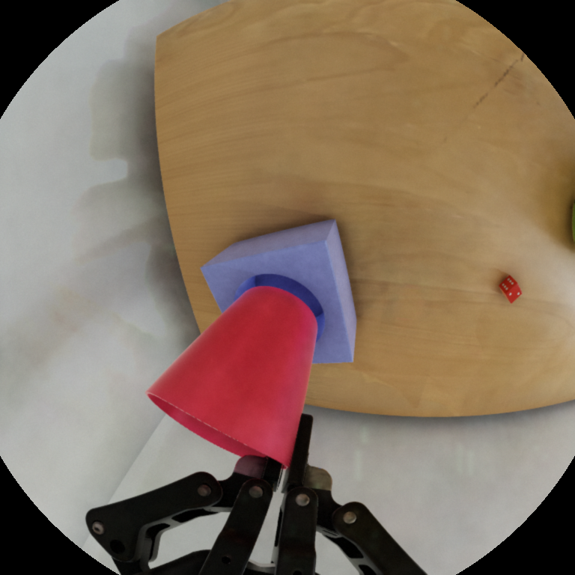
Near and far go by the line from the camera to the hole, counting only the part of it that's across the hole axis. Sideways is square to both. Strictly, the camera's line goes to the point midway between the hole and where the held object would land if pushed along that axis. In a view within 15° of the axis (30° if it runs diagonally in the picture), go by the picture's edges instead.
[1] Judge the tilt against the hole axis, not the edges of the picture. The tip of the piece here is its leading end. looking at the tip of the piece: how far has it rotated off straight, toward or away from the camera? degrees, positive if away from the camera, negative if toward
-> -8.4°
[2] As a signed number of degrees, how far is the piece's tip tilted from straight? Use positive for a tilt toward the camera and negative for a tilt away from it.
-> +8.4°
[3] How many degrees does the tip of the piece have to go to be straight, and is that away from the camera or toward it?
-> 8.4°, away from the camera
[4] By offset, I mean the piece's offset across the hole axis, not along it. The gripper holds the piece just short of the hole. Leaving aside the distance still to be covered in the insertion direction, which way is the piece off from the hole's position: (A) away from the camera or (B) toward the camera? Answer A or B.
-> B
